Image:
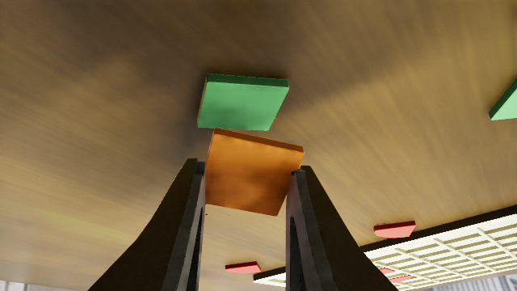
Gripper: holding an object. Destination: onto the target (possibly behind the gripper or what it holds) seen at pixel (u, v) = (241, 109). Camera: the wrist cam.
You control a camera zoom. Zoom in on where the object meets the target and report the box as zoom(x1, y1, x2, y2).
zoom(120, 10, 370, 260)
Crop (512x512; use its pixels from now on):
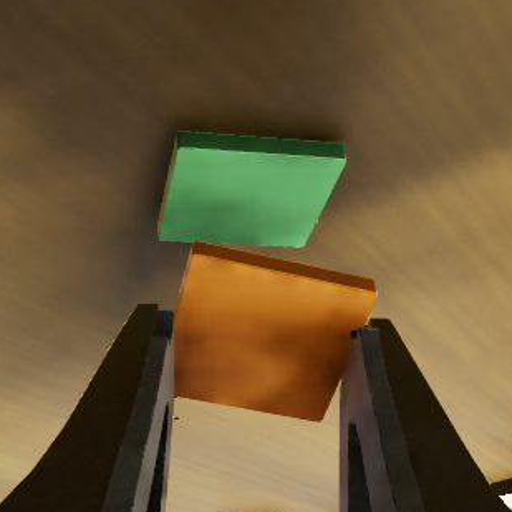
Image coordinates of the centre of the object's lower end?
x=261, y=329
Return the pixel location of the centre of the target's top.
x=247, y=203
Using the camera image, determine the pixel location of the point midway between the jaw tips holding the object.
x=261, y=338
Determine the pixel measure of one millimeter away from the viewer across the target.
3.6
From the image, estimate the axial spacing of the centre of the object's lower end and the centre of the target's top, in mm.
23.1 mm
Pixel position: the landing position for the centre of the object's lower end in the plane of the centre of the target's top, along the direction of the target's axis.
x=249, y=191
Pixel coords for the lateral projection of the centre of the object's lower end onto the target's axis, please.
x=259, y=339
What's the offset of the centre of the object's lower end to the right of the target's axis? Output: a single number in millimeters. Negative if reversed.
0.4
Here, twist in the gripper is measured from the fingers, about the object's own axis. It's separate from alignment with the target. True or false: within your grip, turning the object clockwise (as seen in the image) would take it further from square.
True
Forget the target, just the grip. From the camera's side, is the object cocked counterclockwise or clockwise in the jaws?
clockwise
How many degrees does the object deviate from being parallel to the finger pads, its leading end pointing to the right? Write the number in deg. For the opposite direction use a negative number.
-1
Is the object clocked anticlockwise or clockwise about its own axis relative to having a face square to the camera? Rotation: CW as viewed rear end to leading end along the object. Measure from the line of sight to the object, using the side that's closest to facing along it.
Clockwise
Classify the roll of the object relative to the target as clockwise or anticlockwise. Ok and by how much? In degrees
Clockwise, 4°
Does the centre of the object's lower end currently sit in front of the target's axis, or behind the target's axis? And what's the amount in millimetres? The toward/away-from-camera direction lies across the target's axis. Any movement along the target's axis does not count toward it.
In front, 3.0 mm
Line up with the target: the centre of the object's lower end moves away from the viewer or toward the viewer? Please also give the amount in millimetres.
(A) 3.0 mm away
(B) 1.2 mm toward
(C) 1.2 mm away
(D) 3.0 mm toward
A
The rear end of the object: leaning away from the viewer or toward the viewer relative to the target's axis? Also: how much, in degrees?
Toward, 25°
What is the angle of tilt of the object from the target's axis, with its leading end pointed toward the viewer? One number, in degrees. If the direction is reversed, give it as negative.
-25
